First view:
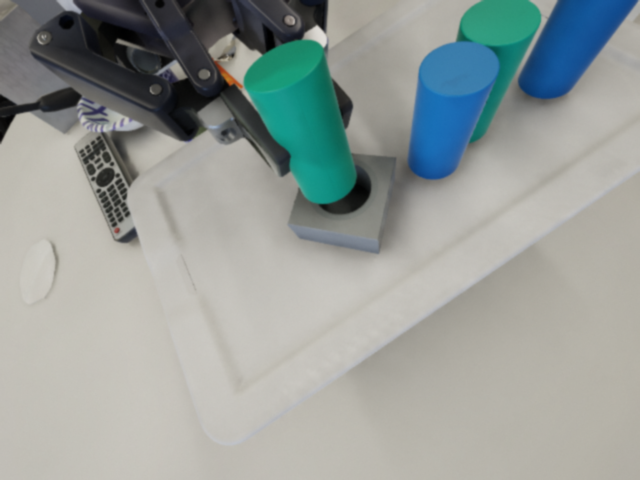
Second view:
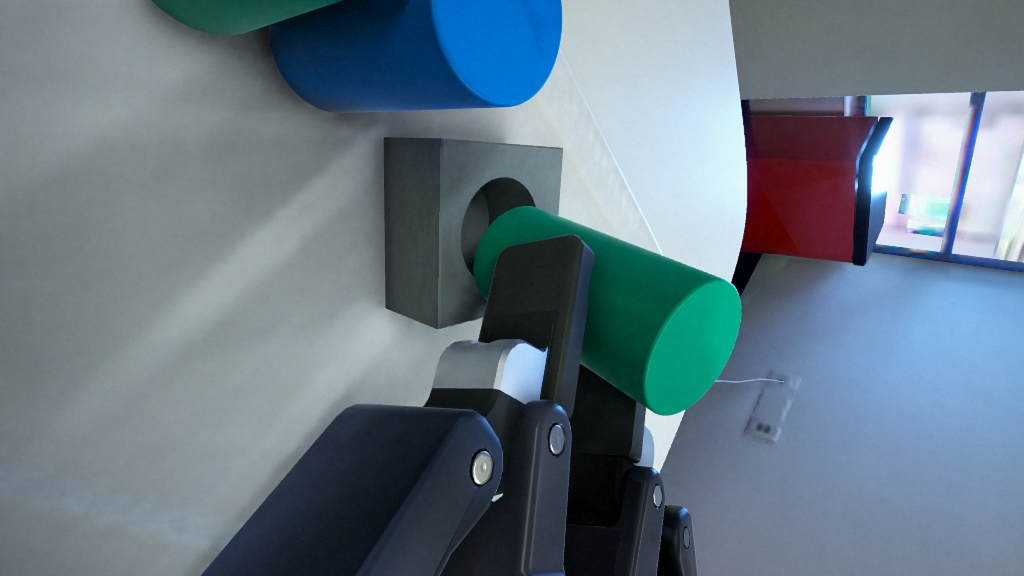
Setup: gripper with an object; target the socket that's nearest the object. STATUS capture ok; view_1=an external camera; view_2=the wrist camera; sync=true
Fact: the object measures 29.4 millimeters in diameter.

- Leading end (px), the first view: [328, 181]
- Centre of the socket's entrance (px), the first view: [341, 187]
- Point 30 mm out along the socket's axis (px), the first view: [331, 153]
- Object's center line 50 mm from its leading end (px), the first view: [291, 89]
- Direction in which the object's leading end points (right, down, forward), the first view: [0.29, 0.49, 0.82]
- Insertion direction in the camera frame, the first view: [0.22, 0.31, 0.92]
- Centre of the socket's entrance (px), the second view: [502, 232]
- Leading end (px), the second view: [517, 257]
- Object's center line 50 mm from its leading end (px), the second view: [659, 331]
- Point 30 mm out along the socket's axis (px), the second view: [589, 249]
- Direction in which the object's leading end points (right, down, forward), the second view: [-0.58, -0.35, 0.73]
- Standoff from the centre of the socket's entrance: 6.0 mm
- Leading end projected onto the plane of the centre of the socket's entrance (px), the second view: [502, 254]
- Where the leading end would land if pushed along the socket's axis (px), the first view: [330, 187]
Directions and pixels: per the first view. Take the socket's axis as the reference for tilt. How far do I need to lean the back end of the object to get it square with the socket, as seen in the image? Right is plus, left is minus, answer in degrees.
2°
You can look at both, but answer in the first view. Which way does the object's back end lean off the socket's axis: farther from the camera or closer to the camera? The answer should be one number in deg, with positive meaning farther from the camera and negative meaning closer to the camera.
12
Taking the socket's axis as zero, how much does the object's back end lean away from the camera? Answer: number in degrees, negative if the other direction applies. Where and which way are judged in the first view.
12
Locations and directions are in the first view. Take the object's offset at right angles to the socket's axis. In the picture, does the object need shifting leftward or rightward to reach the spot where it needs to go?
It needs shifting rightward.
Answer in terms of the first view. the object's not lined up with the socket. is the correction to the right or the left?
to the right
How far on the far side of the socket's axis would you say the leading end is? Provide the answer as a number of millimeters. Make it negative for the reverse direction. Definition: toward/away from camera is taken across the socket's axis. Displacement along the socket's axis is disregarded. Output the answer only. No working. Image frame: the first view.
2.7
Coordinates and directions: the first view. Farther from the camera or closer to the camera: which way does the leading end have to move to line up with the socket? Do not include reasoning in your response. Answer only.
Closer
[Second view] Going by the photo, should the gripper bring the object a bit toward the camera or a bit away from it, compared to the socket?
A bit toward the camera, 1.8 mm.
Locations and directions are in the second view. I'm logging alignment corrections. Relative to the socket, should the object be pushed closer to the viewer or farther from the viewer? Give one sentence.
It should be pushed closer to the viewer.
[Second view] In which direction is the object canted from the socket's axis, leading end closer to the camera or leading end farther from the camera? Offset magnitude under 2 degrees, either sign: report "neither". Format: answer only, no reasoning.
Farther
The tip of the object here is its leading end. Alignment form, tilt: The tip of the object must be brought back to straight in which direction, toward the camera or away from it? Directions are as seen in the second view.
The tip must be brought back 8° toward the camera.
